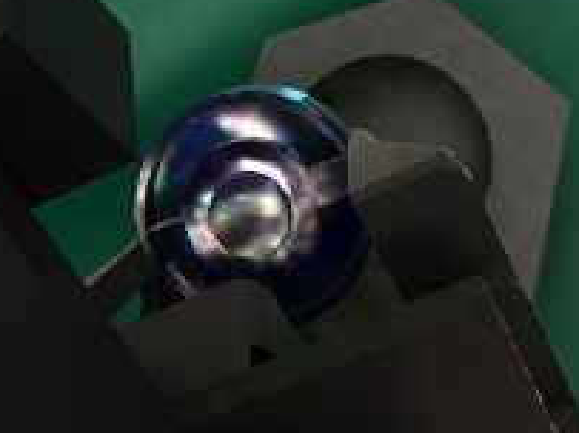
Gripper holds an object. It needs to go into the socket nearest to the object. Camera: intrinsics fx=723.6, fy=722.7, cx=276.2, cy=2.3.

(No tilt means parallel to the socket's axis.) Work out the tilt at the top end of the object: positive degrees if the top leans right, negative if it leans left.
+7°
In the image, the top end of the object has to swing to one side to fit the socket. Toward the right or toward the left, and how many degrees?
Toward the left, 7°
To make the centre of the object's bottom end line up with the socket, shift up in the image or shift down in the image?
Up
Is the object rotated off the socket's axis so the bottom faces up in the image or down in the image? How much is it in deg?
23° up
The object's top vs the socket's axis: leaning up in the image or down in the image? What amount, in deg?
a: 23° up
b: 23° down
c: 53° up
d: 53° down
b
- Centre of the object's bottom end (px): x=263, y=194
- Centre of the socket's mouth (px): x=382, y=154
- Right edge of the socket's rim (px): x=491, y=147
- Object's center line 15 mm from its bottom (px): x=253, y=208
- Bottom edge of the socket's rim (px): x=388, y=267
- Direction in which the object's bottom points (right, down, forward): [0.15, 0.01, 0.99]
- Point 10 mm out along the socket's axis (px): x=376, y=148
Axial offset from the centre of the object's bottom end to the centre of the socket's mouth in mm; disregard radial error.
Hard to tell from this far: about 16 to 41 mm. A closer look would help.
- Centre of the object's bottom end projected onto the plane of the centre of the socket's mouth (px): x=288, y=207
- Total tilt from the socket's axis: 25°
